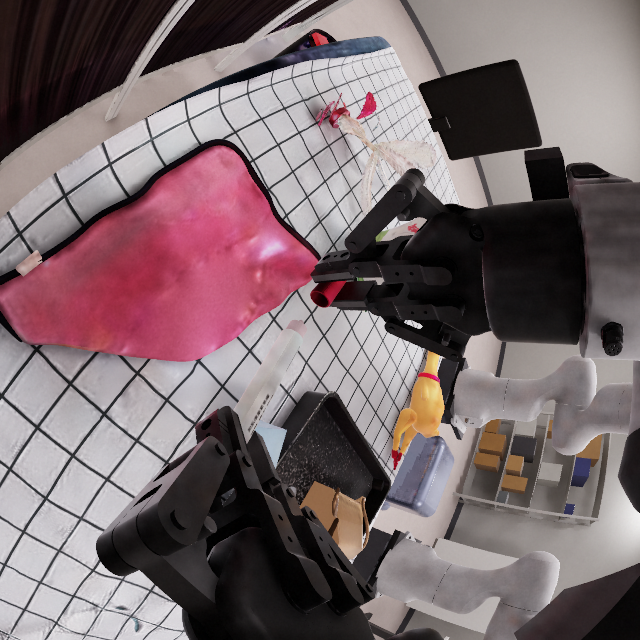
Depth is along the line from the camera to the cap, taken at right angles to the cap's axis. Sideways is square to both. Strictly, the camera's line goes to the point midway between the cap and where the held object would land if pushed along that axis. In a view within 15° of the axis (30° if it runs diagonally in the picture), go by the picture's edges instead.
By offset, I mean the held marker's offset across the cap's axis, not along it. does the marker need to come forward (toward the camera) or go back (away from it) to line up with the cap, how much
back, 2.8 mm
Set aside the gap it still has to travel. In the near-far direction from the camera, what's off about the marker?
It's too near the camera.
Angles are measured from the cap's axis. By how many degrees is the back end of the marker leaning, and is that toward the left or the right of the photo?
6°, toward the right.
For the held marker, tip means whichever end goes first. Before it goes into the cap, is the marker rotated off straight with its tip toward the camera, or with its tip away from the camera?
It's rotated with its tip away from the camera.
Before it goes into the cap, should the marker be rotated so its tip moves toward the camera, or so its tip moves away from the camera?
It should be rotated so its tip moves toward the camera.
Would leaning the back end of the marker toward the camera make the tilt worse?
Yes
